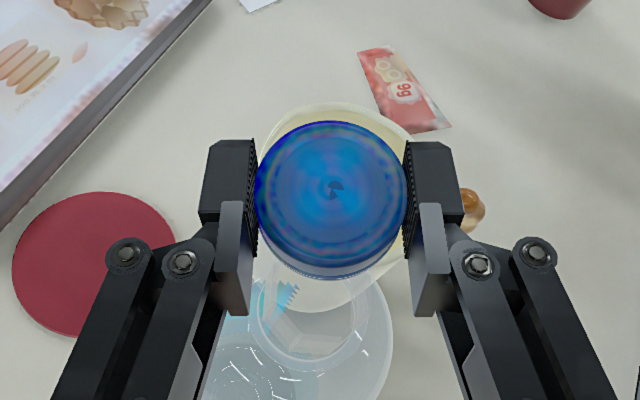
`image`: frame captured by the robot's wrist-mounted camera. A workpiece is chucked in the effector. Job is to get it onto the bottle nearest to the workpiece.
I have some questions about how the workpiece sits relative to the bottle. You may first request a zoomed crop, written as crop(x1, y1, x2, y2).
crop(160, 80, 480, 400)
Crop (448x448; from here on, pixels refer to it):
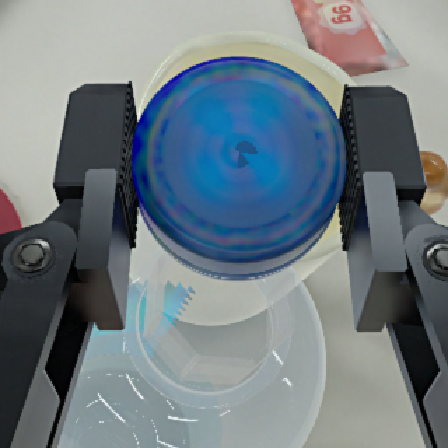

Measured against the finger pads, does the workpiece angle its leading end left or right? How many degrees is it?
left, 0.3°

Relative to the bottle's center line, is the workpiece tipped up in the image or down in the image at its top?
down

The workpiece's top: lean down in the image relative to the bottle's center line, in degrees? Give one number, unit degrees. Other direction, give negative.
10.4

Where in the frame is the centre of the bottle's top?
(227, 293)

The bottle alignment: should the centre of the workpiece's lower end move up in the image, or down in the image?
down

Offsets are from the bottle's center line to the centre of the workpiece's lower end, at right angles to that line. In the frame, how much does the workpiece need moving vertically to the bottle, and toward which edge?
13.3 mm, toward the bottom edge

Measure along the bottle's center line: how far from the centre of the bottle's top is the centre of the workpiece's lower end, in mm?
15.1 mm

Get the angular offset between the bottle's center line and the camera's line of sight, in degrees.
22.4°

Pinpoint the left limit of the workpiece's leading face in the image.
(138, 180)

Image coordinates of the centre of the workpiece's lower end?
(236, 184)

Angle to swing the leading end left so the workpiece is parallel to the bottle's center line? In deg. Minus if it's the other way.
12.0

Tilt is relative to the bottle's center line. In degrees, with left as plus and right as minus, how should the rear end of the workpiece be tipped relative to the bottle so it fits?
-12.0°
